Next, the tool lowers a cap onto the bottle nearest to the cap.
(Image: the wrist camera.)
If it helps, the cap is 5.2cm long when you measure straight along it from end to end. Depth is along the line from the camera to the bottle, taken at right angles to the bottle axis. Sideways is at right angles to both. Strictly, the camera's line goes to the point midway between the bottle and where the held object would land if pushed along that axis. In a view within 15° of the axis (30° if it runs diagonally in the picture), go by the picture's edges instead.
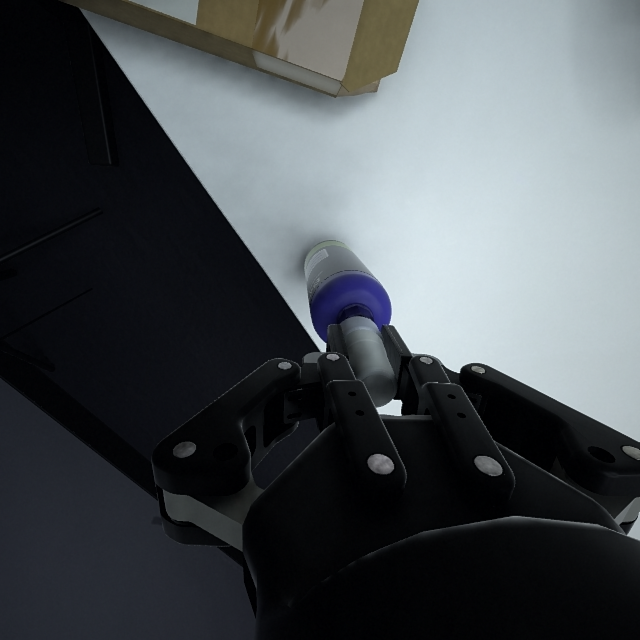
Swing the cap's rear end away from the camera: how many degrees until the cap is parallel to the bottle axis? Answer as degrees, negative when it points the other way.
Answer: 1
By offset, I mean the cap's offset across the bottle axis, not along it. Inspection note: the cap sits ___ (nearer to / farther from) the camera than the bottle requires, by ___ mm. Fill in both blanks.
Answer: Farther from, 3.7 mm
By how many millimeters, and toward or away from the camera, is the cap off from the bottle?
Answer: 3.7 mm away from the camera.
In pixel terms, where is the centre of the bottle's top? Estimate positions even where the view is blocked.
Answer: [358, 329]
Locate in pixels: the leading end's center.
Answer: [356, 337]
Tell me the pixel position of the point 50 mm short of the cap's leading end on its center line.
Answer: [374, 388]
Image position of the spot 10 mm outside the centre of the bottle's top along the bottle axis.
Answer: [362, 337]
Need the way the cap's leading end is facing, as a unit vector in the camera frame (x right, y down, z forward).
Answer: [-0.05, -0.37, 0.93]
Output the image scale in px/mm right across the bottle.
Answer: 1.9
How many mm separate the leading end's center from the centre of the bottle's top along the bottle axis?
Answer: 0.8 mm
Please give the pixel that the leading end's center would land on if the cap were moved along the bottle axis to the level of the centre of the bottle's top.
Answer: [356, 336]
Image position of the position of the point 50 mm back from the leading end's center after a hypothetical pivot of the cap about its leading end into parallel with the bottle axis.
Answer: [378, 390]
